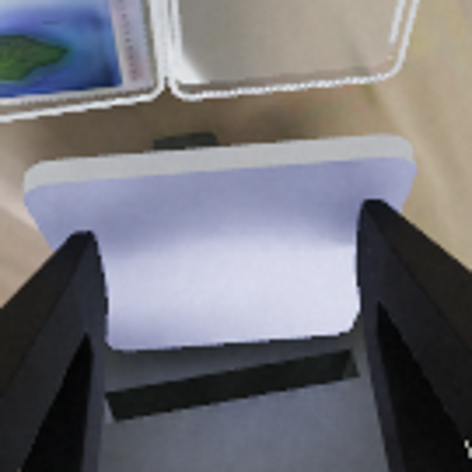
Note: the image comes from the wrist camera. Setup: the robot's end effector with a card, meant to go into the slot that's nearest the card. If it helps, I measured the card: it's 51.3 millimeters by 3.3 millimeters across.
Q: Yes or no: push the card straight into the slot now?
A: No. Swing the card's rear end 8° away from the camera, pivoting on its leading end. Twist it 6° counterclockwise, as seen from its rear end. Move the card 9.8 mm towards the camera. Then push it straight in.
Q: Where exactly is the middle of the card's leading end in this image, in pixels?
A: (230, 335)
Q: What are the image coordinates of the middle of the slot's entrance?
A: (232, 385)
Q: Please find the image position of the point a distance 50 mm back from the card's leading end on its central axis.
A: (224, 242)
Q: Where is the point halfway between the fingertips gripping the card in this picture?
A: (228, 246)
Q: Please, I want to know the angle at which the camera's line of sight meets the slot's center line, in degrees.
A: 21°
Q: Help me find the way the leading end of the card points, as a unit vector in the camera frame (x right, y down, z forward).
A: [0.04, 0.48, 0.87]
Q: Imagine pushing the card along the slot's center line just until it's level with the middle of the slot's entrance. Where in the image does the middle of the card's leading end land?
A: (230, 342)
